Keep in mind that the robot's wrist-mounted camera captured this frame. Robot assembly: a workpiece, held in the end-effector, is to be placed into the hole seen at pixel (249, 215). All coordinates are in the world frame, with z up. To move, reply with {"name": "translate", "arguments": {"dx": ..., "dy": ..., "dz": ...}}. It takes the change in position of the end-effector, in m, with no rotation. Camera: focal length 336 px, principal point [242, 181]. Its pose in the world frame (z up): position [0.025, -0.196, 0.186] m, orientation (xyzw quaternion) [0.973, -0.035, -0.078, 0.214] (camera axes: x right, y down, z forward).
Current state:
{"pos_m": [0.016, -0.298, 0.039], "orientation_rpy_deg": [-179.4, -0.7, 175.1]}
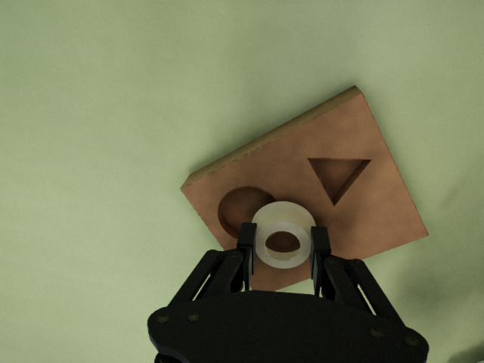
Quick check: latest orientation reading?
[-179.4, -0.7, 175.1]
